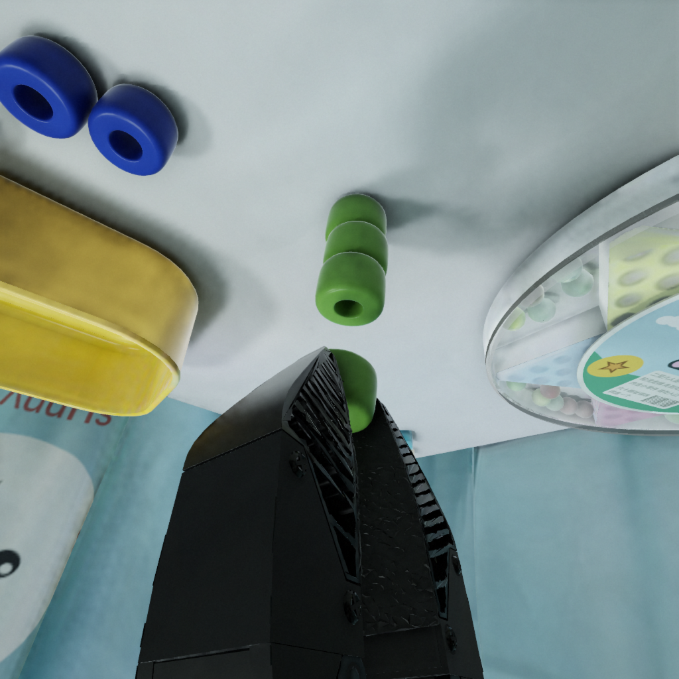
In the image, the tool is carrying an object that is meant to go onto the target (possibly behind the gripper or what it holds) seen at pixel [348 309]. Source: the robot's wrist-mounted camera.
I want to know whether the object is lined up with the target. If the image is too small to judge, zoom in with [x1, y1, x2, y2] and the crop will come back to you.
[300, 260, 470, 430]
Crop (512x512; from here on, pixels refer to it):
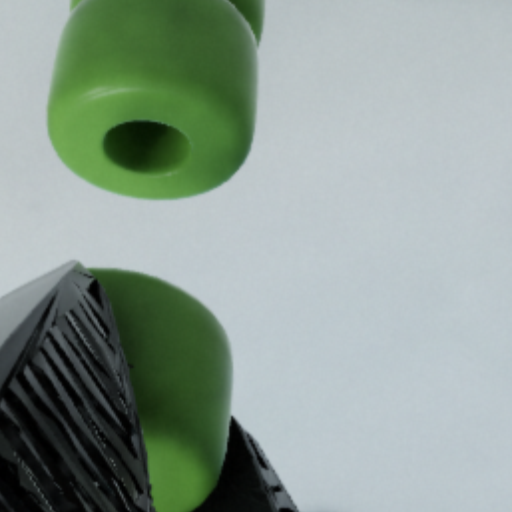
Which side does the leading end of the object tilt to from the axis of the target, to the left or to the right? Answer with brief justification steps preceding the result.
Leading end at (119, 330)
10 mm back along its center line: (106, 402)
If it were straight, that would be at (110, 408)
The difference has a component of 4.5 px to the left
At about 8.75 px/mm, that's 4.5 / 8.75 = 0.5 mm
Its rear end leans asin(0.5 / 10) = 3° that way, so its leading end points to the right
Final answer: Right
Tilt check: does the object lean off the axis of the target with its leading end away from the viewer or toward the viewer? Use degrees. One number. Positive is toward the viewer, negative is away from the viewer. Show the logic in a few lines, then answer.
Leading end at (119, 330)
10 mm back along its center line: (106, 402)
If it were straight, that would be at (110, 408)
The difference has a component of 4.7 px toward the viewer
At about 3.46 px/mm, that's 4.7 / 3.46 = 1.4 mm
Its rear end leans asin(1.4 / 10) = 8° that way, so its leading end points away from the viewer
Final answer: -8
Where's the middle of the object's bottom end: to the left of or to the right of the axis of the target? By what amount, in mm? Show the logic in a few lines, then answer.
Leading end at (119, 330), target at (147, 149)
Gap along the axis ≈ 26.5 mm
Pushed straight on, it lands at (141, 150)
Its miss has a component of 5.6 px to the left
Scale that way ≈ 7.61 px/mm
Offset = 5.6 / 7.61 = 0.7 mm
Final answer: 0.7 mm left
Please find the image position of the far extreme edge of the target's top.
(140, 204)
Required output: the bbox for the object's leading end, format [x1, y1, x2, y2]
[11, 260, 231, 391]
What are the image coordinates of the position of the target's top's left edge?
(48, 138)
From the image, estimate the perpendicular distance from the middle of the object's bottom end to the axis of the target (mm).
0.8
